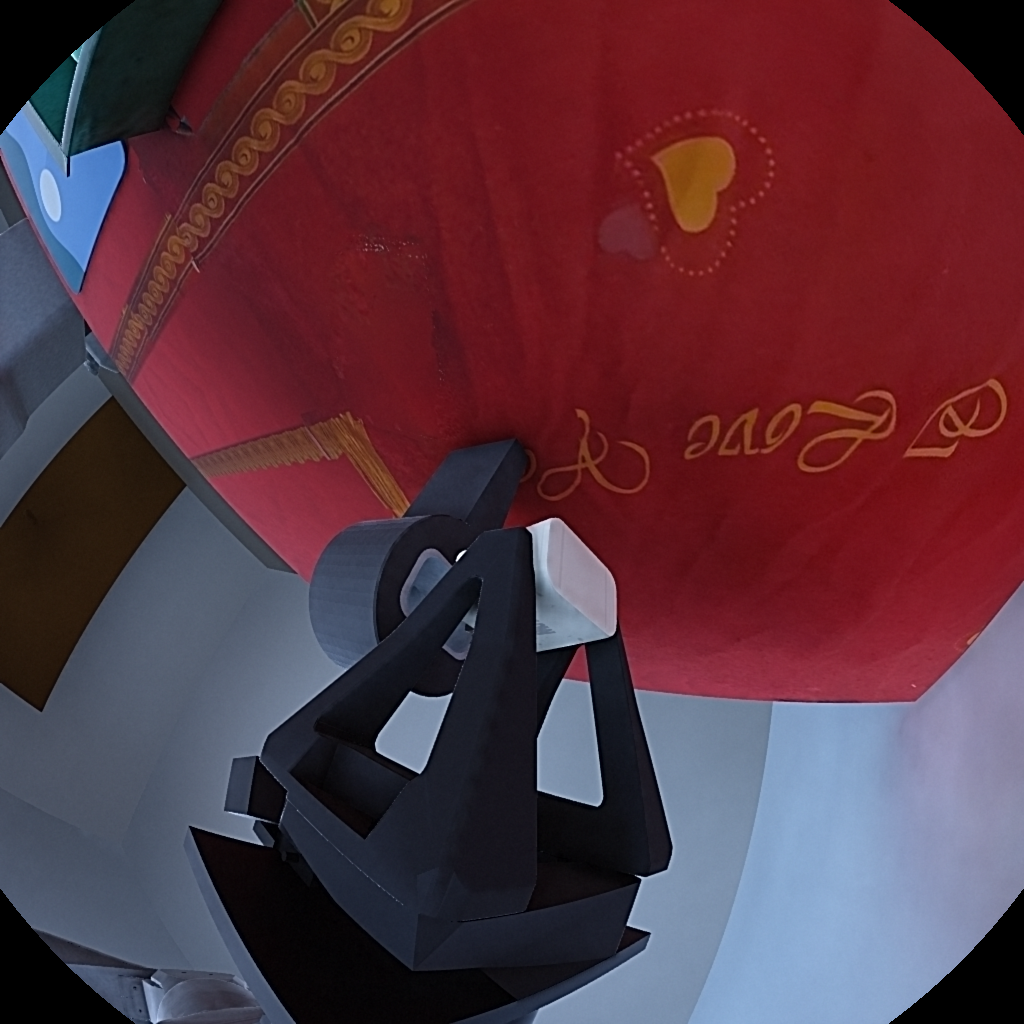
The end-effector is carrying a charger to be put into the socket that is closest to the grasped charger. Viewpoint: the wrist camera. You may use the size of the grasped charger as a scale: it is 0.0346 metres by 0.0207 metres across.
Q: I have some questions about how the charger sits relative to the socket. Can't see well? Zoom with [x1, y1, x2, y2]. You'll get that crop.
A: [350, 420, 700, 770]
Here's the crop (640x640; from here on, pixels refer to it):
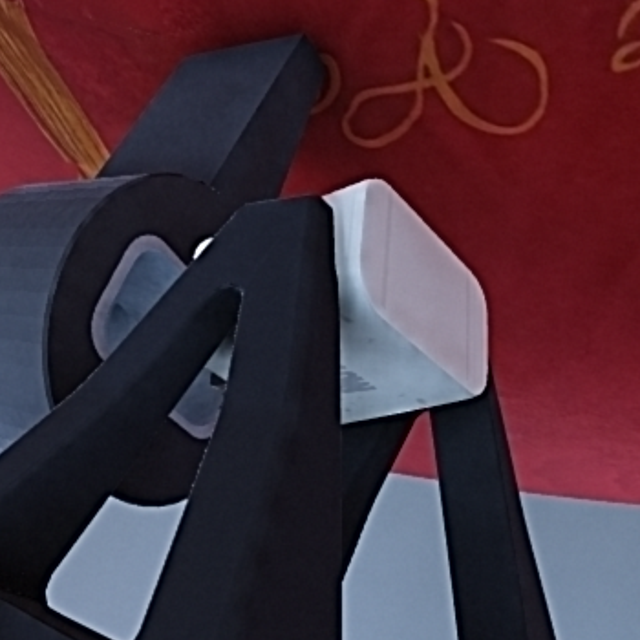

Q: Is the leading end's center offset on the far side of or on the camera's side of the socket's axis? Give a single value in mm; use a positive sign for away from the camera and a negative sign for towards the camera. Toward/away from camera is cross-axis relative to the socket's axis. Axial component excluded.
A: -8.7

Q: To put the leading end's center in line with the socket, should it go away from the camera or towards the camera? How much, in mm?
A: Away, 8.7 mm

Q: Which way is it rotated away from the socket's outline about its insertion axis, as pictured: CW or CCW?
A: CCW

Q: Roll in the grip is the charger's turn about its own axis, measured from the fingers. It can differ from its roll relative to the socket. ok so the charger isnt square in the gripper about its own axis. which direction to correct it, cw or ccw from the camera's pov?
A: ccw

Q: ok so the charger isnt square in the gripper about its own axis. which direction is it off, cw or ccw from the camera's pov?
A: cw

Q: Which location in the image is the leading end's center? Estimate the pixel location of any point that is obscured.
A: (189, 356)

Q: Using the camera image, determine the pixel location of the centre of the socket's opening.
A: (178, 341)

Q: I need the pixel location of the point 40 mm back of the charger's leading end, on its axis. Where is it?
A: (396, 302)

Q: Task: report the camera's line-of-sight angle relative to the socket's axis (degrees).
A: 48 deg

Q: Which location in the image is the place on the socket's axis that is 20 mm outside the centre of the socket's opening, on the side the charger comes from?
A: (265, 349)

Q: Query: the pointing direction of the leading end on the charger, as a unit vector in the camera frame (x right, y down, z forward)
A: [-0.79, 0.32, 0.52]

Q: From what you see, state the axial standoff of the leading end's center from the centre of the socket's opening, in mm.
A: 10.8 mm

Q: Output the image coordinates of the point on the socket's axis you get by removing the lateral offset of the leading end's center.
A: (223, 345)

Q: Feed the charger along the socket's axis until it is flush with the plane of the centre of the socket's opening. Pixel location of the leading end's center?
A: (143, 351)

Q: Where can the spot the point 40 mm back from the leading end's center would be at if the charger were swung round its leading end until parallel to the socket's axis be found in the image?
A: (407, 375)
